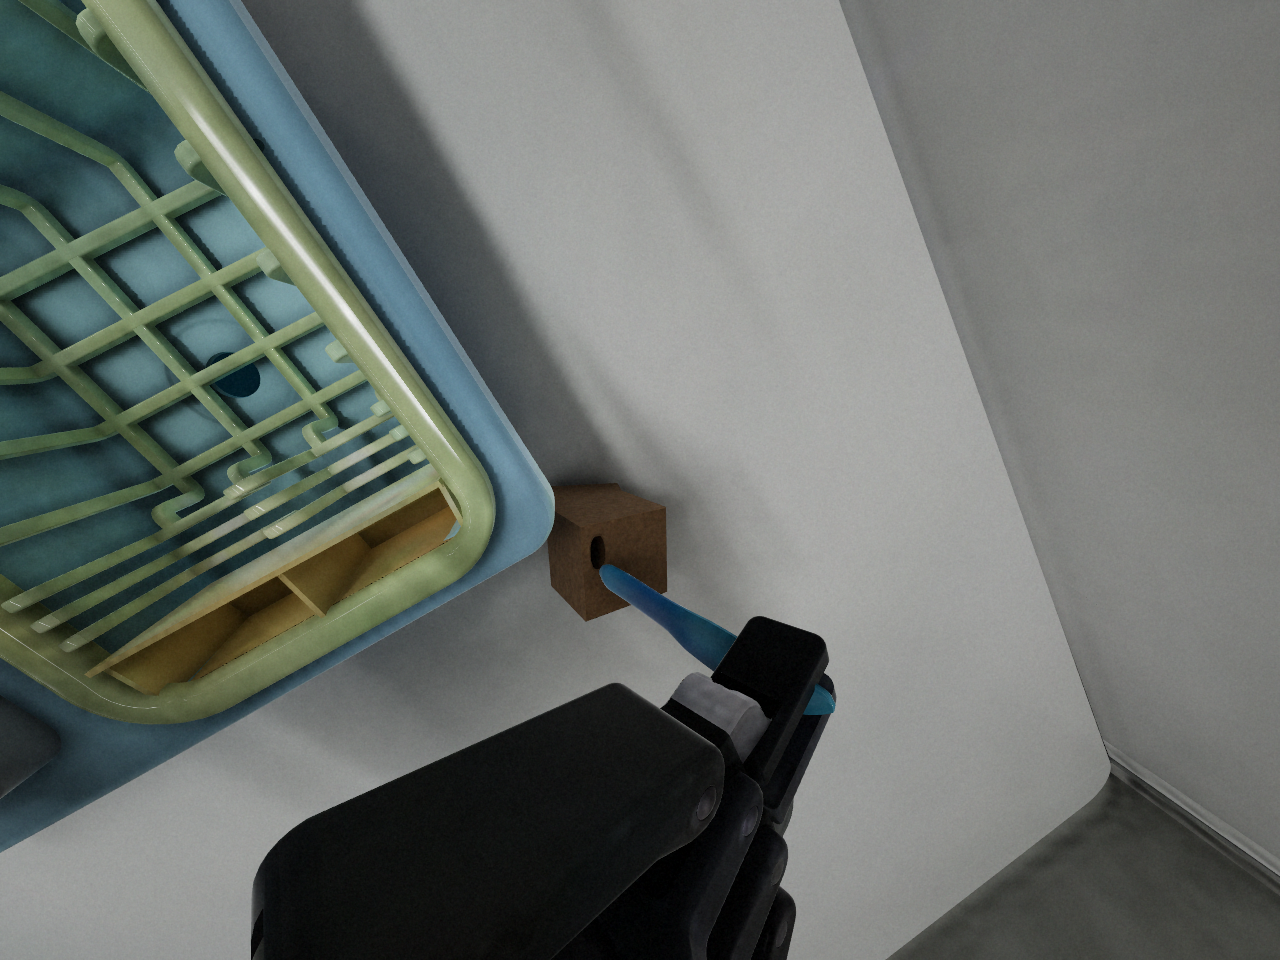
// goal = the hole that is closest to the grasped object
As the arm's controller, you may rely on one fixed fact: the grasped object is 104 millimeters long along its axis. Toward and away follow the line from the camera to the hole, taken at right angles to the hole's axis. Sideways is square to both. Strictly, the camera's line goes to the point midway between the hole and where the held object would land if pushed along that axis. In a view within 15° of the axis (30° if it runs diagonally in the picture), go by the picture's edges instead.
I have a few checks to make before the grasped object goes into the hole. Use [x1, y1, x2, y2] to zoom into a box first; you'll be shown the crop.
[560, 470, 690, 600]
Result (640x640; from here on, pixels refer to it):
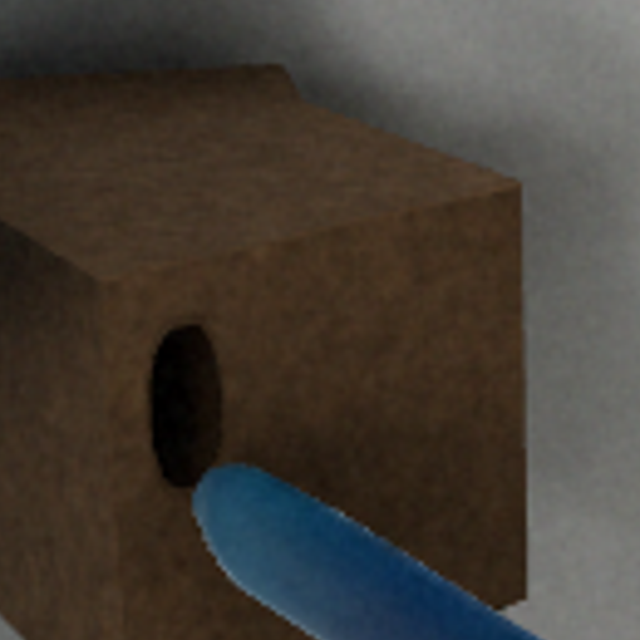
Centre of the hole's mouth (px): (186, 407)
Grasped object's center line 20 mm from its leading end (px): (332, 583)
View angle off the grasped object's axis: 39 degrees

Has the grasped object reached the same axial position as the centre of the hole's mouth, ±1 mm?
No
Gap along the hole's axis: 7.0 mm
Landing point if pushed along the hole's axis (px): (166, 472)

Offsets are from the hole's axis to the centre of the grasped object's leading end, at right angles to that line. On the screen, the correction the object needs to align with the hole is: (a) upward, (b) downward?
(a) upward

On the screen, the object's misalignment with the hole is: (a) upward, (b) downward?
(b) downward

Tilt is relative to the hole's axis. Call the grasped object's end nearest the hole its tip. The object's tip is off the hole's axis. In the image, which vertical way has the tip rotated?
Down

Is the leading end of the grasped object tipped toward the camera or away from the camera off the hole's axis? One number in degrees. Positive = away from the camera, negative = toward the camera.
-3

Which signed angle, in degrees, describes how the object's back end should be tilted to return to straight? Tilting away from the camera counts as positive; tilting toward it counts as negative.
-3°
